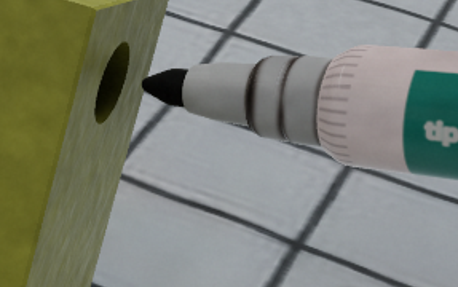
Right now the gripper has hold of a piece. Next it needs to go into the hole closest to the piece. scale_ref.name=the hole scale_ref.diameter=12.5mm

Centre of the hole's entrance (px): (112, 83)
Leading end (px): (143, 83)
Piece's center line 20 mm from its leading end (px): (272, 97)
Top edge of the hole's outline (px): (126, 41)
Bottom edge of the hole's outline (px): (98, 124)
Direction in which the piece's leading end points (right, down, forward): [-0.79, -0.14, 0.60]
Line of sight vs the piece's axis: 62°
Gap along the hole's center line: 3.9 mm
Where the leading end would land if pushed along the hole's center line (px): (118, 76)
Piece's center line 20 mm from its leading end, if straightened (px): (276, 125)

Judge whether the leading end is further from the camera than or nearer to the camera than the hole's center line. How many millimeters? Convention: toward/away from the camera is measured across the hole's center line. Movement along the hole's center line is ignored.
2.2 mm further

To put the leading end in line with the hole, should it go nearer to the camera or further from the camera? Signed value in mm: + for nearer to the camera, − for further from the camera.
2.2

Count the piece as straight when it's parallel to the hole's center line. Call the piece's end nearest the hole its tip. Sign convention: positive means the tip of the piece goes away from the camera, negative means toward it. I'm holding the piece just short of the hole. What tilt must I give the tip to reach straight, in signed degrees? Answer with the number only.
-14

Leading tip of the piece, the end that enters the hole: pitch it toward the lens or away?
Toward the lens

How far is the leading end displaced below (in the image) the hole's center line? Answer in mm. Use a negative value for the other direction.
-1.2

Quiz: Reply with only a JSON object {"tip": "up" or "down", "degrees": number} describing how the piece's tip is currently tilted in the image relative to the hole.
{"tip": "down", "degrees": 10}

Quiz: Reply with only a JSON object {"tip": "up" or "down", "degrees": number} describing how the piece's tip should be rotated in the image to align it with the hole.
{"tip": "up", "degrees": 10}
